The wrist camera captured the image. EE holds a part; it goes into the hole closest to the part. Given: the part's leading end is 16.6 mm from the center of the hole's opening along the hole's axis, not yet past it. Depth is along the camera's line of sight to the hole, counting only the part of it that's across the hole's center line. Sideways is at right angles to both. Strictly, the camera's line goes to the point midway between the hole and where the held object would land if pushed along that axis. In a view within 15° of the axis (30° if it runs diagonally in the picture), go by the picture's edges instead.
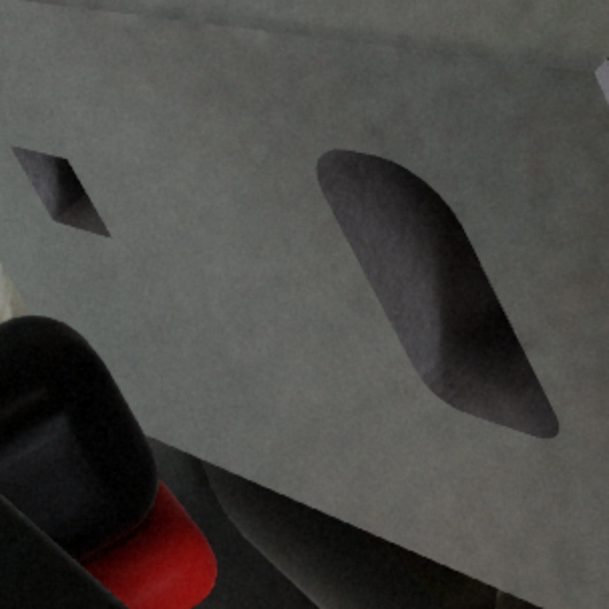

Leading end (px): [144, 436]
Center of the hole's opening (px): [432, 292]
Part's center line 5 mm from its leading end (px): [71, 478]
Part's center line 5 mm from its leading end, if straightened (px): [84, 490]
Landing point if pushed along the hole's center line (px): [333, 262]
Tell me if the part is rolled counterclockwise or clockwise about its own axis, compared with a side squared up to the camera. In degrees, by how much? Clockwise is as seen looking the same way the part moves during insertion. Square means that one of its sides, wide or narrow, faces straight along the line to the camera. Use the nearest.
Clockwise, 35.6 degrees
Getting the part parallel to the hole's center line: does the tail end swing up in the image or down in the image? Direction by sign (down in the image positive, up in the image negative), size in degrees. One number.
+12.1
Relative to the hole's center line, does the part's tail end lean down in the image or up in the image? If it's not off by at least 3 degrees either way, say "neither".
Up
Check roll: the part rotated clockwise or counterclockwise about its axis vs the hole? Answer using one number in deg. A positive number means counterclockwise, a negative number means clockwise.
-1.3
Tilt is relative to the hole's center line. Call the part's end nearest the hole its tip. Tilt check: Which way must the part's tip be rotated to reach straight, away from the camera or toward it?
The tip must be rotated 14.3° away from the camera.
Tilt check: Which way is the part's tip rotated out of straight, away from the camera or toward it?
The tip is rotated 14.3° toward the camera.
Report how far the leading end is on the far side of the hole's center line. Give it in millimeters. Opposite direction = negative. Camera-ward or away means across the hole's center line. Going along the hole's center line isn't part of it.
+6.0
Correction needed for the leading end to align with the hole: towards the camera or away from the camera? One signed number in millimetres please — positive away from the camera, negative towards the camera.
-6.0
